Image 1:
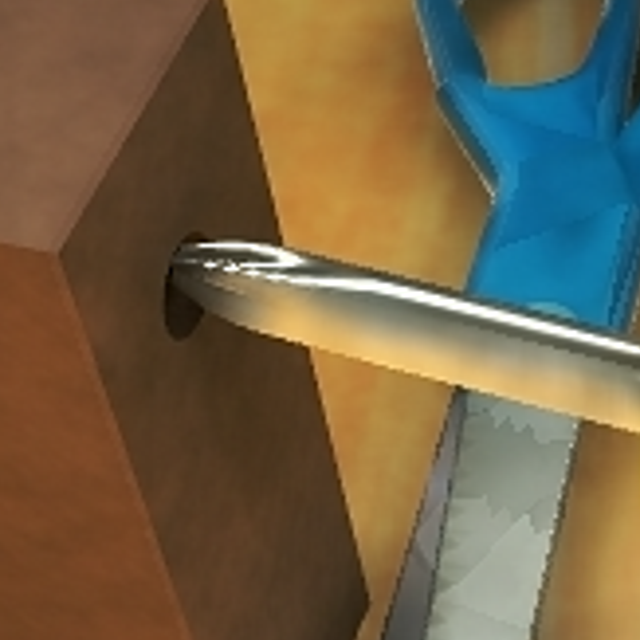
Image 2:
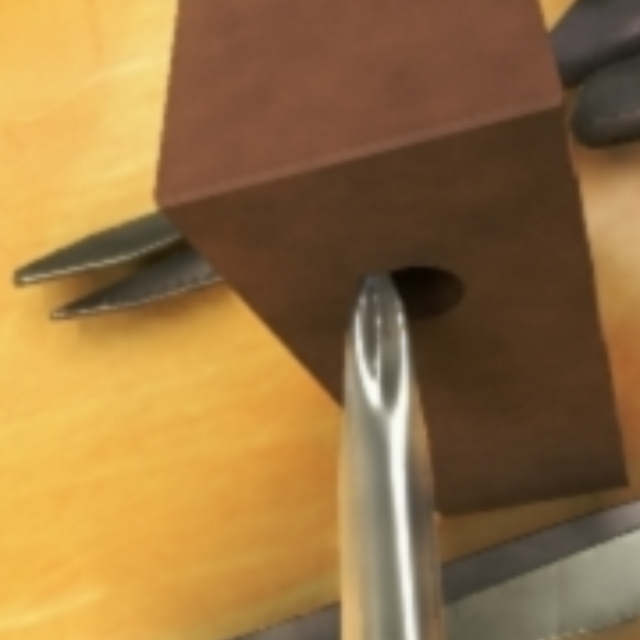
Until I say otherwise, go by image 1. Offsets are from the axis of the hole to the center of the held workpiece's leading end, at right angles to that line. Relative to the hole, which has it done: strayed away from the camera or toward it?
toward
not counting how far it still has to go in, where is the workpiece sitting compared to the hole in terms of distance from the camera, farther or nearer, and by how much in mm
nearer, 5 mm
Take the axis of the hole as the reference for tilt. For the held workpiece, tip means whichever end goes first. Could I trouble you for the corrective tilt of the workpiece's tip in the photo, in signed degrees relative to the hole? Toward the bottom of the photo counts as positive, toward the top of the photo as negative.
+4°
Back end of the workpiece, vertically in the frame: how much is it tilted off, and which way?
4°, down
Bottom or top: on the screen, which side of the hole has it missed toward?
top
